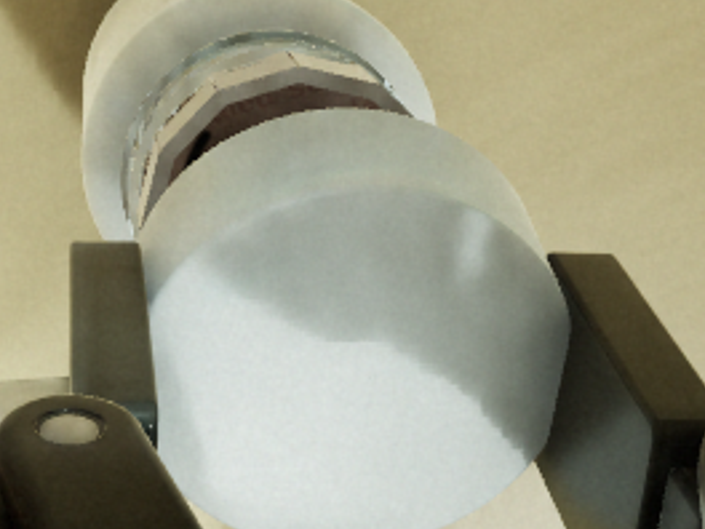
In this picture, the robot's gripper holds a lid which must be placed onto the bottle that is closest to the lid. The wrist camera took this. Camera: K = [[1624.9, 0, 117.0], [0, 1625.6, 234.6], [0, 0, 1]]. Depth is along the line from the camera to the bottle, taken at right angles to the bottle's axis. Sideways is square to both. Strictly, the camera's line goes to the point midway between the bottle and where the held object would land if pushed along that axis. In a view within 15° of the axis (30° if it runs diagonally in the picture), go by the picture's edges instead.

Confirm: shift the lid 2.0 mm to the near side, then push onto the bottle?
Not yet. Tilt the lid's back end 8.0 degrees right and 13.3 degrees to the near side, pivoting on its leading end. Then make that move, and push it straight on.

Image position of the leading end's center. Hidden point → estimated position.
[331, 292]

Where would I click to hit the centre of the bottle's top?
[300, 224]

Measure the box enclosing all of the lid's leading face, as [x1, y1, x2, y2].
[127, 107, 538, 455]

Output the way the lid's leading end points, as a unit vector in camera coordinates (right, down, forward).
[-0.01, -0.50, 0.86]

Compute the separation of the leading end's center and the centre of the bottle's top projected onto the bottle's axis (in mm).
21.8 mm

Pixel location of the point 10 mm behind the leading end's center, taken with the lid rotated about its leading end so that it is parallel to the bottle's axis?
[346, 320]

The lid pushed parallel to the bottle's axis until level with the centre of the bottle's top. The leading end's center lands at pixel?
[304, 240]
